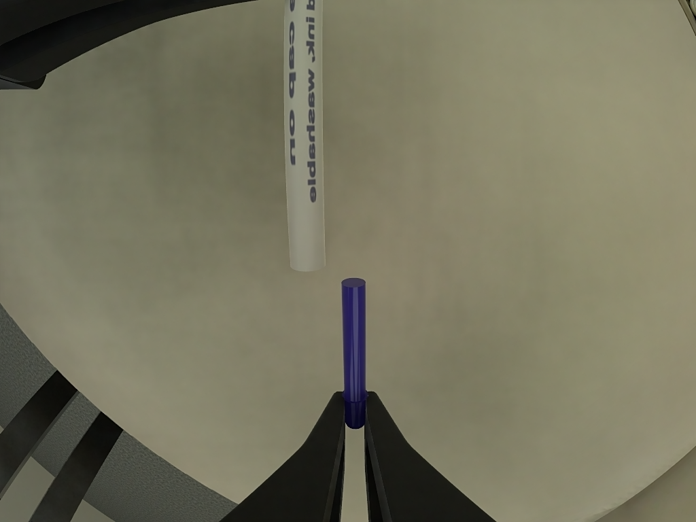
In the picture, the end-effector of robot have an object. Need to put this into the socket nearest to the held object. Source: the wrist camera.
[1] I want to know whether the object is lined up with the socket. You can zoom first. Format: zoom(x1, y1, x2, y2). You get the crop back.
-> zoom(260, 220, 430, 390)
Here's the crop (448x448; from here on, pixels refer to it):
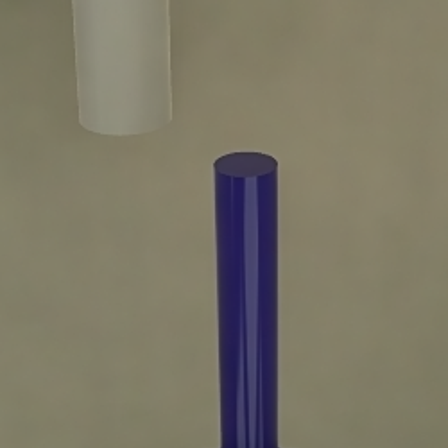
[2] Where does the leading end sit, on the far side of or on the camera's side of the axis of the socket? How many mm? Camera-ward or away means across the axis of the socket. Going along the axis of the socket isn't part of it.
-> far side, 2.1 mm
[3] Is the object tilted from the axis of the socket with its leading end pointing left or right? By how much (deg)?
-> left, 0.9°
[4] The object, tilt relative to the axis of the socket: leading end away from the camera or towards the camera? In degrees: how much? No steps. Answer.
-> away, 0.5°
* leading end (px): (245, 164)
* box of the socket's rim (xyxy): [87, 104, 164, 132]
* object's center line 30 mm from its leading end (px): (249, 415)
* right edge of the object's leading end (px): (277, 162)
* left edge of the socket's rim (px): (87, 118)
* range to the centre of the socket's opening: 7.9 cm
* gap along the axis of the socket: 5.7 mm
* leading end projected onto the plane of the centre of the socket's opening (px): (245, 107)
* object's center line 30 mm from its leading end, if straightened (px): (244, 414)
